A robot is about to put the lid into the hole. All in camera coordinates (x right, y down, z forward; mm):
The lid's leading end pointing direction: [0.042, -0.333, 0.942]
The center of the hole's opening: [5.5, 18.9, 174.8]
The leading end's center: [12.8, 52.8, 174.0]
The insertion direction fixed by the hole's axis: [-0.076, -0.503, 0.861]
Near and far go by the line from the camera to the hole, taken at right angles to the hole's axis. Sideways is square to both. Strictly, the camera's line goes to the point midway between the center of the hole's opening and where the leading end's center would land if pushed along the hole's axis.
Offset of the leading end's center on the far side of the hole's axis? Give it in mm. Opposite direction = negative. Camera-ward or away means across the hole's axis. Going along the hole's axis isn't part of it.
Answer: 29.4

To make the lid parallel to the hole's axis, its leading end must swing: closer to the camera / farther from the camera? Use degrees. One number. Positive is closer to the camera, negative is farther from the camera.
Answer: 12

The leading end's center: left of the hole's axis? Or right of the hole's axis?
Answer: right

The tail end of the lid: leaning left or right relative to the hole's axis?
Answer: left
